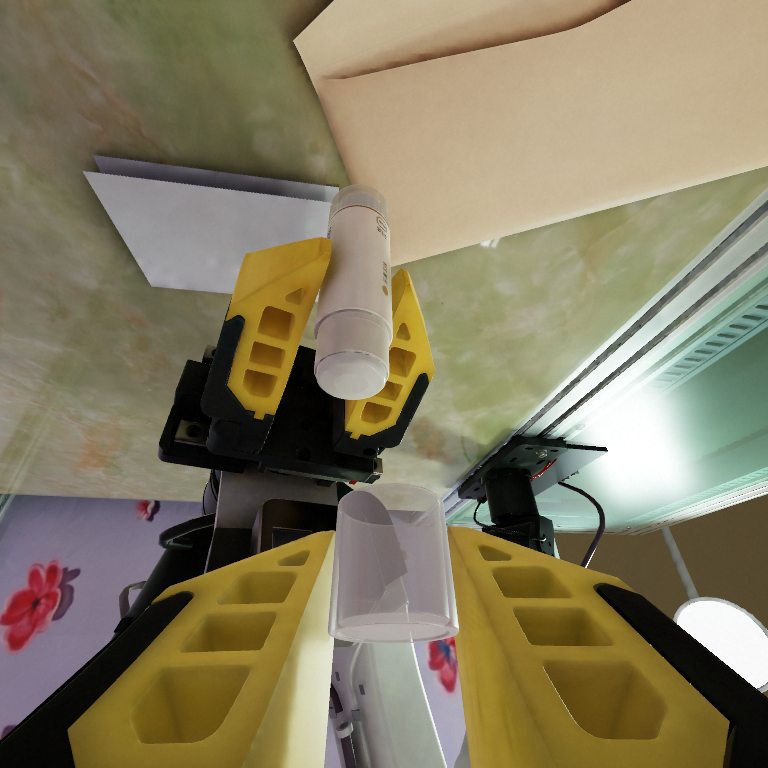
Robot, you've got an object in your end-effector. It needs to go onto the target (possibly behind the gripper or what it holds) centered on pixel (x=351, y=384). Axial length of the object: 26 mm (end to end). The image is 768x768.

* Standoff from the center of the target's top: 35.8 mm
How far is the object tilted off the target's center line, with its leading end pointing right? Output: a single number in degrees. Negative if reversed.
1
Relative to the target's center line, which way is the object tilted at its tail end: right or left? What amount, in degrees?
1° left
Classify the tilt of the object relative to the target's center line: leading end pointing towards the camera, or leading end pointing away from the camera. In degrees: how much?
6° away
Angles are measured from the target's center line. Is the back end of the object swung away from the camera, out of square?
No
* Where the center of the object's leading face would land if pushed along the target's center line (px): (386, 384)
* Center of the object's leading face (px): (390, 506)
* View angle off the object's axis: 67°
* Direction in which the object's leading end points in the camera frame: [-0.01, -0.76, 0.65]
